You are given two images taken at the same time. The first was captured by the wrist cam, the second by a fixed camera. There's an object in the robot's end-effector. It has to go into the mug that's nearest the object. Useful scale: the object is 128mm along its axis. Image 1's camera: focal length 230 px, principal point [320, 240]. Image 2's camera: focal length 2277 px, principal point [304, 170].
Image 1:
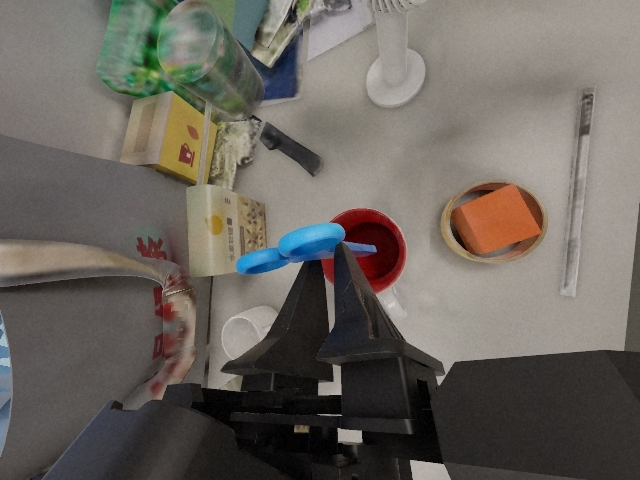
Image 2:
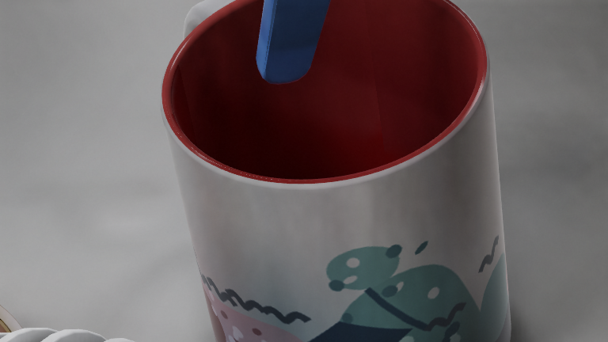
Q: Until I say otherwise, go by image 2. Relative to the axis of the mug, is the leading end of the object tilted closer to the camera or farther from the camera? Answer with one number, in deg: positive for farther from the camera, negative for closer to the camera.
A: 3
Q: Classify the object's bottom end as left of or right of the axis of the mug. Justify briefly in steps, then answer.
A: Leading end at [279, 77], mug at [323, 73]
Gap along the axis ≈ 0.7 mm
Pushed straight in, it lands at [280, 80]
Its miss has a component of 43.9 px left
Scale that way ≈ 4.03 px/mm
Offset = 43.9 / 4.03 = 10.9 mm
Final answer: Left
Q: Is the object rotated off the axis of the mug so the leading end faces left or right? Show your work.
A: Leading end at [279, 77]
20 mm back along its center line: [293, 15]
If it were straight, that would be at [268, 14]
The difference has a component of 24.5 px right
At about 4.13 px/mm, that's 24.5 / 4.13 = 5.9 mm
Its tail end leans asin(5.9 / 20) = 17° that way, so its leading end points left
Final answer: Left
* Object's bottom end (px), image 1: [371, 251]
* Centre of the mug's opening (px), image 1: [359, 252]
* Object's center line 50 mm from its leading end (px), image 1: [344, 250]
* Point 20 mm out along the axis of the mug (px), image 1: [356, 252]
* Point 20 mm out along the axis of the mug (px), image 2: [313, 9]
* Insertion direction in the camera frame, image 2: [0.13, 0.74, 0.66]
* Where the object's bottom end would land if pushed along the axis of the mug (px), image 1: [371, 251]
